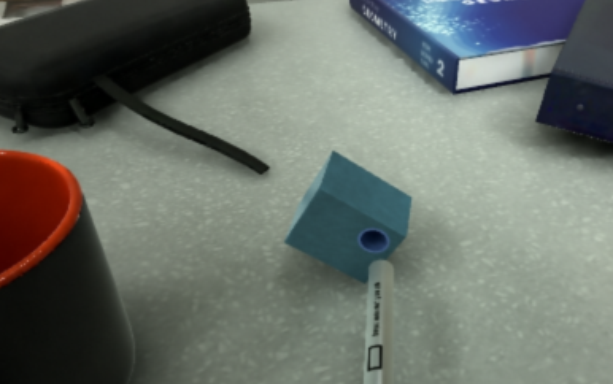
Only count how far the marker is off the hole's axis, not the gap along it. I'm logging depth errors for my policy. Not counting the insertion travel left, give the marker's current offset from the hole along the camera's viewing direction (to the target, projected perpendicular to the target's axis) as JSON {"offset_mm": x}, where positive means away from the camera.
{"offset_mm": -3.4}

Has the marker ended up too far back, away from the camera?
No

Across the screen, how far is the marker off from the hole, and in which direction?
5.6 mm to the right

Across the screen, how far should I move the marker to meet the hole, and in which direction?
5.6 mm to the left

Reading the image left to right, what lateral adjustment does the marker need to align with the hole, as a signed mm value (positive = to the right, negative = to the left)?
-5.6 mm

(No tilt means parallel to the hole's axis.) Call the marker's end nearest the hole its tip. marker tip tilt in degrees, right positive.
-5.9
